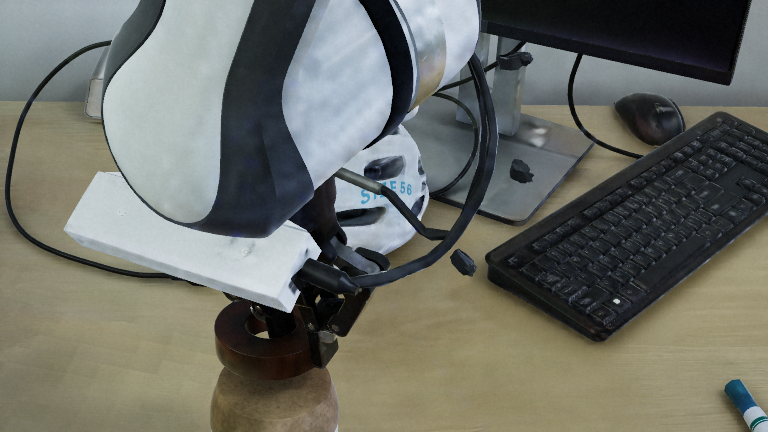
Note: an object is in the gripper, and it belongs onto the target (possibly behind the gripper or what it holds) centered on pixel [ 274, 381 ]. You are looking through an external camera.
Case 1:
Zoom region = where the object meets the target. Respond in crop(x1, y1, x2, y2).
crop(180, 242, 370, 432)
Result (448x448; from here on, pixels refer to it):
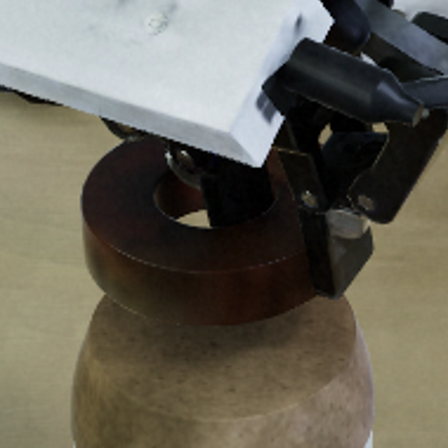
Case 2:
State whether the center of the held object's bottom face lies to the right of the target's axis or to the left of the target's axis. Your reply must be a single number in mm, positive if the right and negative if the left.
-1
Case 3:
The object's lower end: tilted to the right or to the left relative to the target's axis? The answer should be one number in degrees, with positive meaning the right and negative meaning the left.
2
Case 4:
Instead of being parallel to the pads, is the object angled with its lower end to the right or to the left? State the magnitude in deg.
Unclear from this view: probably between 12° left and 16° right. A closer look or another angle would help.
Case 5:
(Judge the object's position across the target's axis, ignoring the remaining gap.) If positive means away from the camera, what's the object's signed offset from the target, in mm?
+13 mm
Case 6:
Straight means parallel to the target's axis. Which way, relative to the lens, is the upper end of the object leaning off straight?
Away from the lens
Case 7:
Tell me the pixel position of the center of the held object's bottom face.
(218, 245)
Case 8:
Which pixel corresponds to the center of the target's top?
(223, 329)
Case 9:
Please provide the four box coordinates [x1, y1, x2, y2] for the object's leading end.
[83, 169, 351, 328]
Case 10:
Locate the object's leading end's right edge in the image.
(351, 240)
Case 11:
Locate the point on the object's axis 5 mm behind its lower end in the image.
(217, 231)
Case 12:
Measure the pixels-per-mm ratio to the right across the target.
3.5
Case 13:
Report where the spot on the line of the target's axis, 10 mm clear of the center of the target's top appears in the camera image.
(223, 302)
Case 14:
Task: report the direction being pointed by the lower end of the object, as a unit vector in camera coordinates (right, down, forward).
[-0.02, 0.87, 0.49]
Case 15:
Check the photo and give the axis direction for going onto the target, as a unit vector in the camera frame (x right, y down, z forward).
[-0.05, 0.84, 0.54]
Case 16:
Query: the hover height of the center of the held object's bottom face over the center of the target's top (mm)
20 mm
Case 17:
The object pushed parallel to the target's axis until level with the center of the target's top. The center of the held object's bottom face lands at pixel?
(218, 298)
